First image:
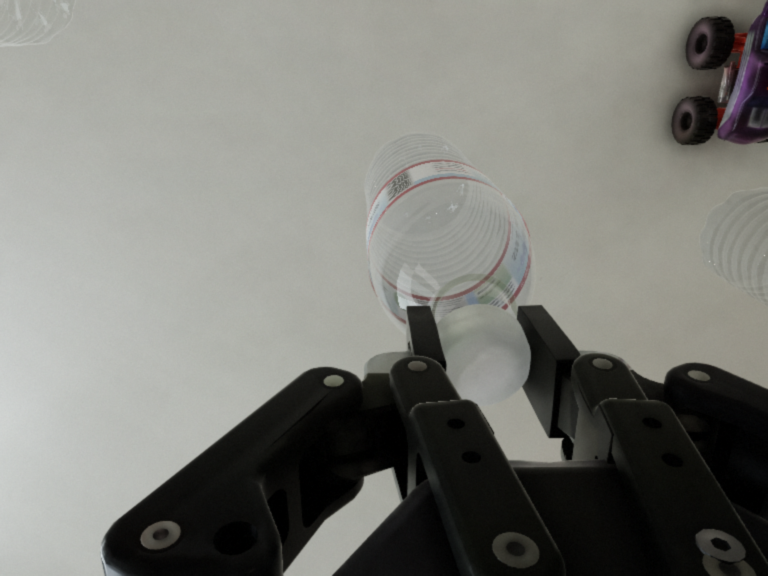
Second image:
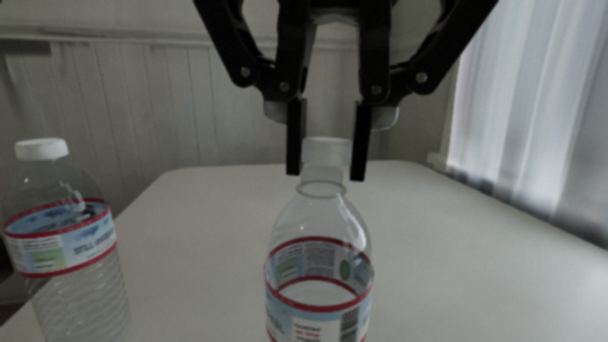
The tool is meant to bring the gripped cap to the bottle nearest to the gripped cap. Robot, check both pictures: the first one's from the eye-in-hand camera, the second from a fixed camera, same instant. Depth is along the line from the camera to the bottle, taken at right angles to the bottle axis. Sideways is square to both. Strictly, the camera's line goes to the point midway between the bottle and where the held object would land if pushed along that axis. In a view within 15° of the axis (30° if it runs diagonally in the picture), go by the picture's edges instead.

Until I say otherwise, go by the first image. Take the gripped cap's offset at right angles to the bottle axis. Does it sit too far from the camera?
Yes.
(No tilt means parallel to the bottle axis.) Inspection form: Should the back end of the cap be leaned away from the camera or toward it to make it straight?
The back end should be leaned 4° toward the camera.
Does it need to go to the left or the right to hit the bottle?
right
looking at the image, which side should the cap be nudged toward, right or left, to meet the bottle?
right
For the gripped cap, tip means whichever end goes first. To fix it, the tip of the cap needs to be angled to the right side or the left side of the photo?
It needs to be angled to the left side.
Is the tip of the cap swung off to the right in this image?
Yes.
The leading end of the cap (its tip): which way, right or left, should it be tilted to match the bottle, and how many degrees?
Left, 3°
